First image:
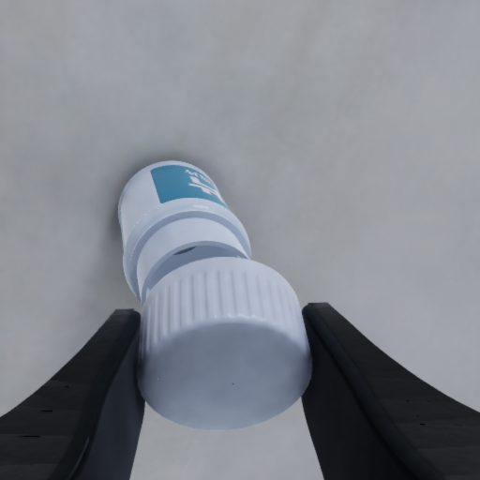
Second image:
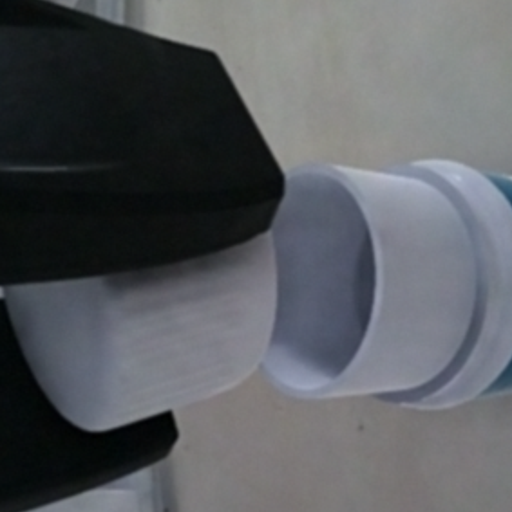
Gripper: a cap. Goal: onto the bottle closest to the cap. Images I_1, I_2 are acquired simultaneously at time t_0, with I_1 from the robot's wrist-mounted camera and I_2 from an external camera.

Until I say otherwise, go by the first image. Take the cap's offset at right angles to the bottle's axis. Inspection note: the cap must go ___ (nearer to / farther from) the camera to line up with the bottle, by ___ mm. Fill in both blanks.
Farther from, 3 mm
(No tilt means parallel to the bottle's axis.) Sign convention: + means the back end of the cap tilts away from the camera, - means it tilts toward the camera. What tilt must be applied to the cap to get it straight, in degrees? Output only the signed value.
-11.1
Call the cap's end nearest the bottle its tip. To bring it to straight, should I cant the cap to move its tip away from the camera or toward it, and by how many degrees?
Tip away from the camera, 11.1°
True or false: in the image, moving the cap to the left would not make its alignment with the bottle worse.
True
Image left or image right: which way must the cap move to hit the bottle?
Image left
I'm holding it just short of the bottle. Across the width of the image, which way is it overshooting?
To the right.
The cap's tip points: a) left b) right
b
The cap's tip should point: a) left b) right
a
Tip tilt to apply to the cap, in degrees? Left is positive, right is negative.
+11.7°
